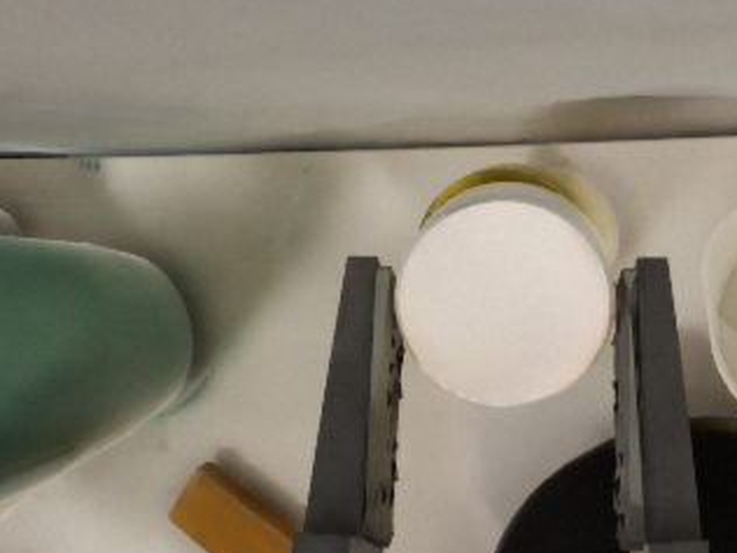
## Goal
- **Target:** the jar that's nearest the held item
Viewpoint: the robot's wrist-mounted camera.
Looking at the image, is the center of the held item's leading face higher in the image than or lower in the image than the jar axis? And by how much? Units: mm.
lower, 2 mm

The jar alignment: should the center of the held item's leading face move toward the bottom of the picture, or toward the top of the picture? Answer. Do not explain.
up

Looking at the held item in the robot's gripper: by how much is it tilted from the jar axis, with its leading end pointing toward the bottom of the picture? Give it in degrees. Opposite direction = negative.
-6.4

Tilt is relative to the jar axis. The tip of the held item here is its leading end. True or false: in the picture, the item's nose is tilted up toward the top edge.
True

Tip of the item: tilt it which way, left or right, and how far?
8.8° to the right

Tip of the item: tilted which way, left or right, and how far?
8.8° to the left
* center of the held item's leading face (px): (508, 283)
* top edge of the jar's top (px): (485, 186)
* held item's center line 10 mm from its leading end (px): (505, 298)
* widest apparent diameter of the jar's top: 150 px
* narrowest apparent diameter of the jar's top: 145 px
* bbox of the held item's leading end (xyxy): [407, 181, 612, 380]
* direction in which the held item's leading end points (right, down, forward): [0.07, -0.02, 1.00]

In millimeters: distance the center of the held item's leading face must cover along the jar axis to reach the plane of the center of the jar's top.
Unclear from nearly end-on: about 10 to 27 mm. A side view would help.
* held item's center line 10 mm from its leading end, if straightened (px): (494, 290)
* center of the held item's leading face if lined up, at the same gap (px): (461, 270)
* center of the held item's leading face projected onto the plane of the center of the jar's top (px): (527, 272)
